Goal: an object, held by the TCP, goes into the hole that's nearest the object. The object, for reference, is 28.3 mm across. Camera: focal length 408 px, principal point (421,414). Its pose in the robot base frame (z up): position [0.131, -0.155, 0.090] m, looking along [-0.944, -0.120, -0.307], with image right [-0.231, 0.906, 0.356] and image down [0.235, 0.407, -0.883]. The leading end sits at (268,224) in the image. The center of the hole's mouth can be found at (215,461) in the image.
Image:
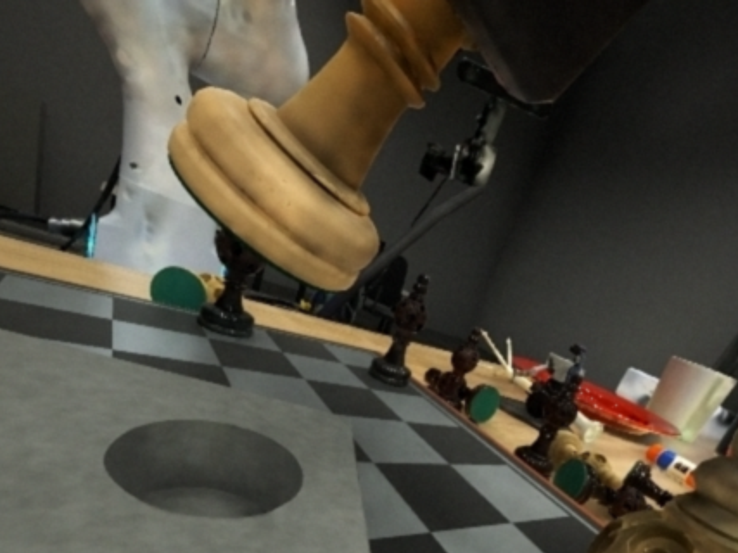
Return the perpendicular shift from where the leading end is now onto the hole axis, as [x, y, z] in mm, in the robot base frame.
[-0.3, 0.4, 0.0]
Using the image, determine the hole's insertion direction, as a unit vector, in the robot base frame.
[0.00, 0.00, -1.00]
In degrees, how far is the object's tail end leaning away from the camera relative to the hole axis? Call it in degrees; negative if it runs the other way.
-16
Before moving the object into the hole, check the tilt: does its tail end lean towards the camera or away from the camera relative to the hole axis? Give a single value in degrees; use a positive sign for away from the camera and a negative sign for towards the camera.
-16
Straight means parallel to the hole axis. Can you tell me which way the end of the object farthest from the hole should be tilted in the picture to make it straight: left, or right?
Left
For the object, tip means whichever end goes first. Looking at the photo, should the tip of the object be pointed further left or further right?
It should be pointed further right.
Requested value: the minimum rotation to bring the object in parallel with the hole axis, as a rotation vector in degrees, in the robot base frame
[25, -2, 0]
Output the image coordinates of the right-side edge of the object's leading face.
(345,284)
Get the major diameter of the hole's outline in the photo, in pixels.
200 px
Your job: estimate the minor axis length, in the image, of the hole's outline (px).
96 px
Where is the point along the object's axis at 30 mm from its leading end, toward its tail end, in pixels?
(408,25)
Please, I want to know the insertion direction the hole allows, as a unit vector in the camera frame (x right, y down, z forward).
[-0.36, 0.88, 0.31]
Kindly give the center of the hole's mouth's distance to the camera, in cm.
8.1 cm
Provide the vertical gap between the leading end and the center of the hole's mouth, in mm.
41 mm
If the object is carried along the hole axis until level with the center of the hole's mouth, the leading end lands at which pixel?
(212,461)
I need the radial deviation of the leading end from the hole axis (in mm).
0 mm
